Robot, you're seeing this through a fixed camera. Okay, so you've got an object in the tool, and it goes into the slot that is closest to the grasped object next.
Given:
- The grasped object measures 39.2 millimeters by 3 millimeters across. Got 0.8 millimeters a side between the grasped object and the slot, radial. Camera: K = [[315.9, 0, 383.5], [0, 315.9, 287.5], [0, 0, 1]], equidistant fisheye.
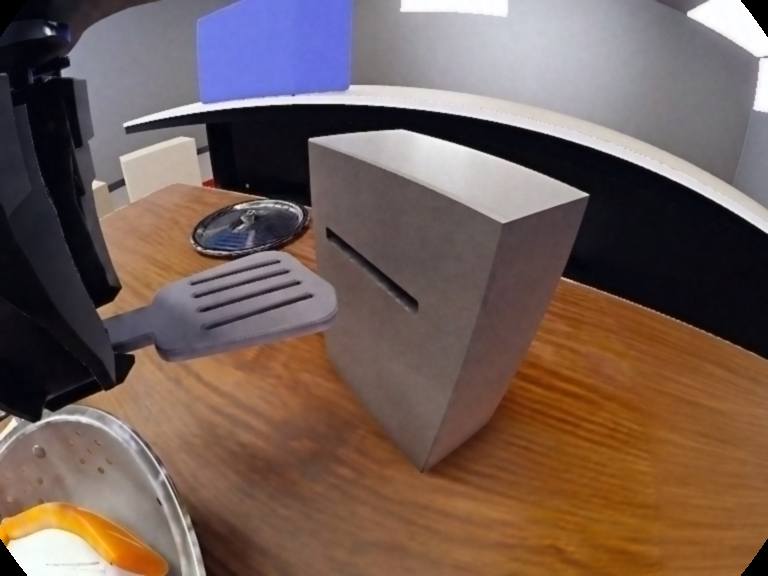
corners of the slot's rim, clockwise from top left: (325, 225), (419, 302), (416, 318), (326, 239)
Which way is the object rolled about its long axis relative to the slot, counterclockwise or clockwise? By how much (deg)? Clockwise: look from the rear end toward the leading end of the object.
6° counterclockwise
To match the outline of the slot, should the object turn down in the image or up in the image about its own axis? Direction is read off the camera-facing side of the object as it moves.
down
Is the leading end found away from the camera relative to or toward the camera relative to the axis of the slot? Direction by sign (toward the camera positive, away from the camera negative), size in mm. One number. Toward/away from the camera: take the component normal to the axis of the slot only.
-5.9
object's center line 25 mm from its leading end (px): (217, 302)
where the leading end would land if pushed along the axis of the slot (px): (352, 262)
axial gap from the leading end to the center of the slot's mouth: 10.6 mm
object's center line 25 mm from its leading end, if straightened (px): (219, 310)
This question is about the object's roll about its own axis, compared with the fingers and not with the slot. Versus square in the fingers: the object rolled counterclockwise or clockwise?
counterclockwise
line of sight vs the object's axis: 68°
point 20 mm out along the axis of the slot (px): (287, 291)
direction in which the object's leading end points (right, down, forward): [0.79, -0.26, 0.55]
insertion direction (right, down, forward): [0.81, -0.33, 0.49]
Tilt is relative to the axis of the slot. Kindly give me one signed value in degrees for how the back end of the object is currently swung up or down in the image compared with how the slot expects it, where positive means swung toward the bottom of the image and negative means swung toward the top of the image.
-4°
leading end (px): (315, 275)
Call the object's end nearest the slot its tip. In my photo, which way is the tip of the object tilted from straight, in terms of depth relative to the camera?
Away from the camera
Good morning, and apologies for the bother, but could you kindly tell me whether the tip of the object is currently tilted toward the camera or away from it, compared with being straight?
Away
